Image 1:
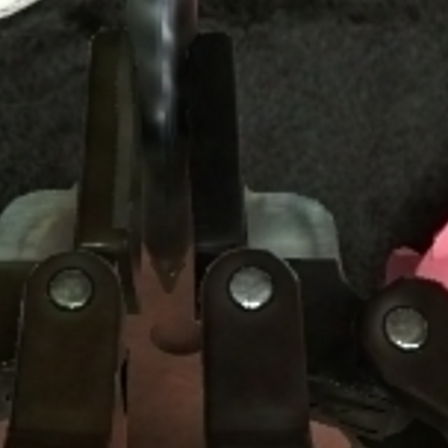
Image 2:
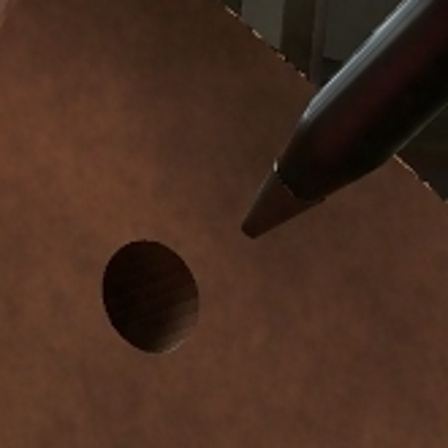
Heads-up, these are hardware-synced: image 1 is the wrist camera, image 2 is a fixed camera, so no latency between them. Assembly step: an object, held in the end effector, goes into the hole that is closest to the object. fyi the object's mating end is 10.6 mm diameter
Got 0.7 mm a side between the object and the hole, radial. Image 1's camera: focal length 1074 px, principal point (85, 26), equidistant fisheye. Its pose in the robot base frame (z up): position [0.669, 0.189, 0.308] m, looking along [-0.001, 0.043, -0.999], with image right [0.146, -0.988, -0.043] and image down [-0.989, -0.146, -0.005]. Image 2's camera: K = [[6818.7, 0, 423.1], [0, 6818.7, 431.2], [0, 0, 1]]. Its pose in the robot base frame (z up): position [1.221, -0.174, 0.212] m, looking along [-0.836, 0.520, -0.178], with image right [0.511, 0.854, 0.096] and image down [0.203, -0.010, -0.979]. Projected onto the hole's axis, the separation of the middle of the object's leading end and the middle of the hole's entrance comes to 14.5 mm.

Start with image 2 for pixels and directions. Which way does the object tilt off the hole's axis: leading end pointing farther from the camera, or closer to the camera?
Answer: closer
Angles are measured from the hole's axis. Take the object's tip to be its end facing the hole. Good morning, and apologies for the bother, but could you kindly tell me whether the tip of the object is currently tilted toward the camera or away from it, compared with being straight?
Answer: Toward
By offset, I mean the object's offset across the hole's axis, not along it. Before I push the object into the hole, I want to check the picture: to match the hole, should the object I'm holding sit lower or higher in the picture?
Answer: lower
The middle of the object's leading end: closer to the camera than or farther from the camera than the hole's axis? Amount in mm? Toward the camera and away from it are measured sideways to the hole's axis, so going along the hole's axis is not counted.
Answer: farther, 4 mm
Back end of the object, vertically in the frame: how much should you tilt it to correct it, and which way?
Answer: 18°, down
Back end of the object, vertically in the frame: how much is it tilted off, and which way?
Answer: 18°, up
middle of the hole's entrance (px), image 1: (179, 336)
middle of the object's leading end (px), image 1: (168, 289)
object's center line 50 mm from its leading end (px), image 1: (165, 111)
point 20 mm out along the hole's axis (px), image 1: (188, 255)
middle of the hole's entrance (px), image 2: (150, 296)
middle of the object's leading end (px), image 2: (249, 230)
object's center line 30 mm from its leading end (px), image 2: (411, 66)
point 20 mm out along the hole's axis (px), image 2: (256, 255)
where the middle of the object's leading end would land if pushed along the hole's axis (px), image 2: (173, 260)
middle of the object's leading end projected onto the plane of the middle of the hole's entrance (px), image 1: (162, 347)
